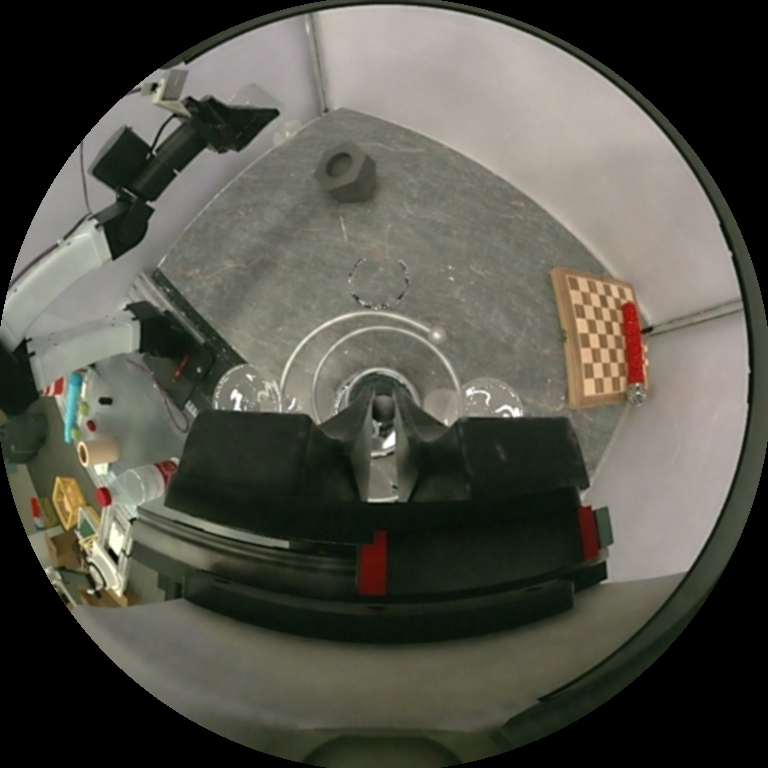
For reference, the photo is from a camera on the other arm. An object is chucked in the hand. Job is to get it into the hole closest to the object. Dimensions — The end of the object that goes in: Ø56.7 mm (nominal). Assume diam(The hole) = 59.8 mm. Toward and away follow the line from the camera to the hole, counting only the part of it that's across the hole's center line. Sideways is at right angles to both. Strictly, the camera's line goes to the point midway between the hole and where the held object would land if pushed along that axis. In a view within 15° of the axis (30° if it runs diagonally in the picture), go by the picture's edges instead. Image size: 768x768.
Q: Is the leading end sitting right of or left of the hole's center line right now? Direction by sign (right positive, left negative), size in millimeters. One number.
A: -3.5
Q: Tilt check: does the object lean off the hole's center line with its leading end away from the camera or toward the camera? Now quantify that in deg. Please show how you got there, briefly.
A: If it were straight, the object would be seen about 55° from end-on
It's seen about 57° from end-on
Its tail end leans 57 - 55 = 2° away from the camera, so its leading end points toward the camera
Final answer: toward, 2°
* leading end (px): (287, 132)
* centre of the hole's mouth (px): (338, 164)
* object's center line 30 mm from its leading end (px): (276, 124)
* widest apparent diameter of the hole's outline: 30 px
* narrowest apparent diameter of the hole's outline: 21 px
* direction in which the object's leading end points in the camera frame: [0.34, -0.19, 0.92]
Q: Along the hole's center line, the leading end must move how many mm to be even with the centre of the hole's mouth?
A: Unclear at this size: roughly 84 to 142 mm. A closer look would help.
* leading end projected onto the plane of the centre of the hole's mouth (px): (328, 159)
